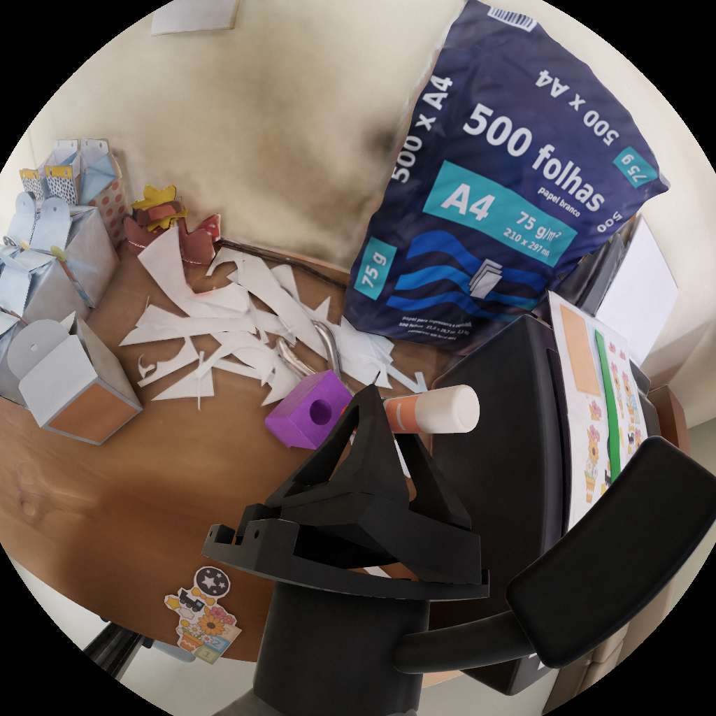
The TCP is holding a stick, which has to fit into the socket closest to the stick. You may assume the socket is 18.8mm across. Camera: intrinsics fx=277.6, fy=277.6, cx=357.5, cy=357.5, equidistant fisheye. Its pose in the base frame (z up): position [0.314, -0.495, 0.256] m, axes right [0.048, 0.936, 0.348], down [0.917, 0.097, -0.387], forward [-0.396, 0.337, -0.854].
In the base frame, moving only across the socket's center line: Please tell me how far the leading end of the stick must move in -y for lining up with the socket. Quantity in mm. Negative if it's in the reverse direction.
-1.9
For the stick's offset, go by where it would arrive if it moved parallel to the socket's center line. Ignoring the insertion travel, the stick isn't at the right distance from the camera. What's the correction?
Move it farther from the camera.
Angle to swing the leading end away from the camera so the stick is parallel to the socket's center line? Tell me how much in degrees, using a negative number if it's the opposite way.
-7
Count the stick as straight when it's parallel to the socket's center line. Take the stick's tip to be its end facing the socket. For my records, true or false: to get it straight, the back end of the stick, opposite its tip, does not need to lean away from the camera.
False
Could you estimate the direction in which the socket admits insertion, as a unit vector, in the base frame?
[-0.15, -0.34, -0.93]
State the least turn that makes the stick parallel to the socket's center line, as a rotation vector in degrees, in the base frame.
[-6, 0, 1]
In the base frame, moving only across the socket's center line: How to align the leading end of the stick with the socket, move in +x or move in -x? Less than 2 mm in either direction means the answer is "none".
-x
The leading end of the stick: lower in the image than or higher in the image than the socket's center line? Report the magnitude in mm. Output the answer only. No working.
Lower, 4.7 mm
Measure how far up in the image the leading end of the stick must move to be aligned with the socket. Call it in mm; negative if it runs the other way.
+4.7
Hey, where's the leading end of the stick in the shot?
(351, 417)
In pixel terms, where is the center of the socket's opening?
(320, 412)
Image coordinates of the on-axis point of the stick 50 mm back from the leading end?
(410, 413)
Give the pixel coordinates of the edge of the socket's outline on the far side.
(331, 411)
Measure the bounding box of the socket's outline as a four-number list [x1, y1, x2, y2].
[309, 399, 331, 425]
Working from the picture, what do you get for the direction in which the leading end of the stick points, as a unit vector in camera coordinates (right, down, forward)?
[-0.55, 0.21, 0.81]
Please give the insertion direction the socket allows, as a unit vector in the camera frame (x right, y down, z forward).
[-0.64, 0.19, 0.74]
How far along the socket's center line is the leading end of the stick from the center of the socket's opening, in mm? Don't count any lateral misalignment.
37.5 mm
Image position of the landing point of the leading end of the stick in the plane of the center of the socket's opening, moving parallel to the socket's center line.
(318, 418)
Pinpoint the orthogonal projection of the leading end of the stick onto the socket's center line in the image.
(354, 409)
